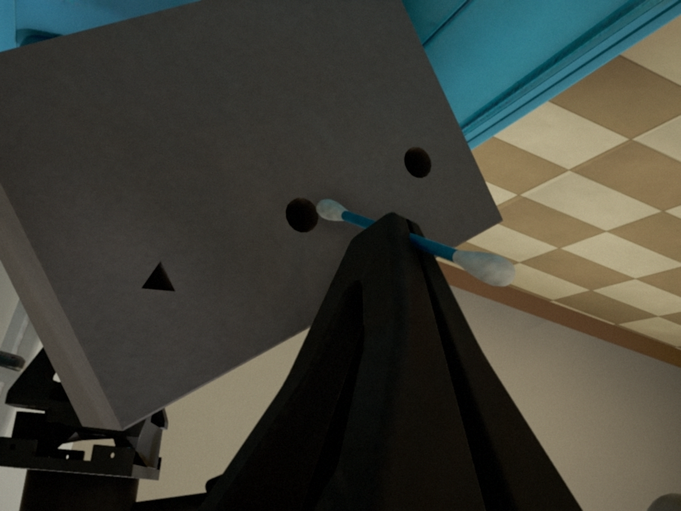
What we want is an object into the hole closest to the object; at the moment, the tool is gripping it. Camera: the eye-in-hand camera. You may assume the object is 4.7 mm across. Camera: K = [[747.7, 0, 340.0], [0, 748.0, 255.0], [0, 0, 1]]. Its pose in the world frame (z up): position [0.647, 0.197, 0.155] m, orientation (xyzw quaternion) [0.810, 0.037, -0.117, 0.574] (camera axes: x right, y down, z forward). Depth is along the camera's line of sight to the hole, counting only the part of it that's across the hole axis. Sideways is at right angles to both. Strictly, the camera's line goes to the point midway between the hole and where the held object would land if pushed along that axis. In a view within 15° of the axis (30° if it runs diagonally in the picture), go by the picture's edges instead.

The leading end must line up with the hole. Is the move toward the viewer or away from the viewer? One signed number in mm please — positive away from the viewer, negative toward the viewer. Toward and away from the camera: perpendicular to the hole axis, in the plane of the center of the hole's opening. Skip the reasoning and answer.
0

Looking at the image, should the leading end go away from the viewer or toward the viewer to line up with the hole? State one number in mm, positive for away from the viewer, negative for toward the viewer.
0

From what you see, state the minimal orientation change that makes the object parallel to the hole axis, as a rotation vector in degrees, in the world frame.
[-18, 12, 4]

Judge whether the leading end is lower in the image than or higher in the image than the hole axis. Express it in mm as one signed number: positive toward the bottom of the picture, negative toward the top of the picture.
1

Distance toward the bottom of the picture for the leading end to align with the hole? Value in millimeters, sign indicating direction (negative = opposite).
-1

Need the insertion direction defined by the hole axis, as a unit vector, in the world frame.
[-0.54, -0.84, 0.00]

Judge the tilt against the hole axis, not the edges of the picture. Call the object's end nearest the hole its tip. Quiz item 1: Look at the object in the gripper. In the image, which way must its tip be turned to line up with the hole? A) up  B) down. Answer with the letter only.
B

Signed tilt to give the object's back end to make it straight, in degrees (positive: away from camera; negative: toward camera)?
+14°

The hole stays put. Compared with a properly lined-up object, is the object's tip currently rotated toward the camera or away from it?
The tip is rotated 14° away from the camera.
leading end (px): (321, 206)
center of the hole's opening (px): (302, 215)
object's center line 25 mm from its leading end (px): (366, 223)
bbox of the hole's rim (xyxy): [285, 197, 318, 232]
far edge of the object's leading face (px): (329, 203)
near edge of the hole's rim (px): (287, 222)
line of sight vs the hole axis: 28°
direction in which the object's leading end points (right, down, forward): [-0.40, -0.20, 0.90]
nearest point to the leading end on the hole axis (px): (320, 205)
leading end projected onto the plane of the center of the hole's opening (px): (303, 216)
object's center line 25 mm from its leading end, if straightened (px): (373, 179)
